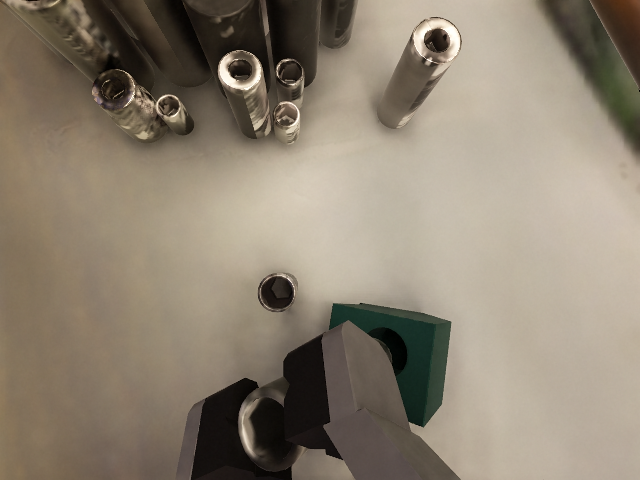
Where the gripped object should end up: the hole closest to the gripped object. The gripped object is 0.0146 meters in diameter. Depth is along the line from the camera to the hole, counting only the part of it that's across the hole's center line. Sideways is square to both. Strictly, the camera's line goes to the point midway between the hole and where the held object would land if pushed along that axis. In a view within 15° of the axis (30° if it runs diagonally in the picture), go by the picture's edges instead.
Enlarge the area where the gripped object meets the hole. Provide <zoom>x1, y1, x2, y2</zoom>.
<zoom>330, 300, 440, 410</zoom>
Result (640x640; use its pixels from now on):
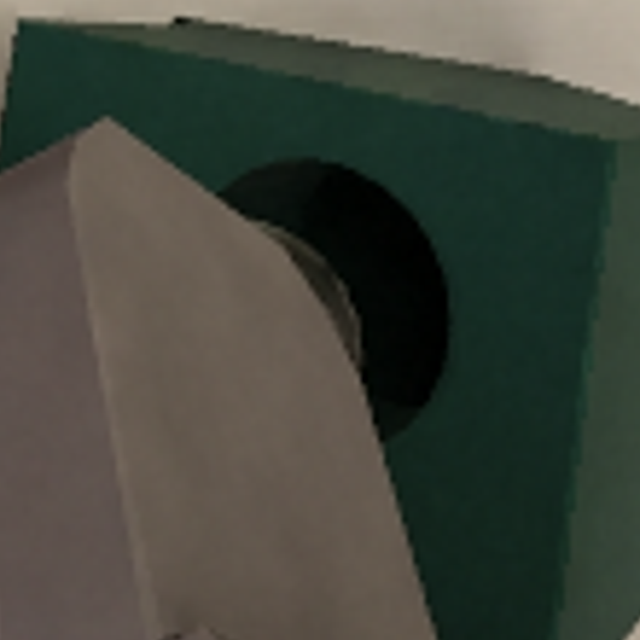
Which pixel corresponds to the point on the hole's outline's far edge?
(184, 347)
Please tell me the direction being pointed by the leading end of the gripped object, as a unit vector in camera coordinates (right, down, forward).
[0.44, 0.11, 0.89]
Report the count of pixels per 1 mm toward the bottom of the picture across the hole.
17.8
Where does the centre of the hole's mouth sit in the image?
(309, 306)
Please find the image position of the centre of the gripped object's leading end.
(248, 340)
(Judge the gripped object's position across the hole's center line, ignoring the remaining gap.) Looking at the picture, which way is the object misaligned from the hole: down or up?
Down
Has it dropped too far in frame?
Yes
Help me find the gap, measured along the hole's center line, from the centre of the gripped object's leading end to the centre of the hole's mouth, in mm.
1
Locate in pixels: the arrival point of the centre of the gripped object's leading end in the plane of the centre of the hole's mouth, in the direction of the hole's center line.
(254, 338)
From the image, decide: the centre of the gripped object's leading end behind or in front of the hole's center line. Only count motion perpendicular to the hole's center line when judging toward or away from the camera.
behind
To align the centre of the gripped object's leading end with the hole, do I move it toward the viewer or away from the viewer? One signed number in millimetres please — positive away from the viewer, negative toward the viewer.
-4
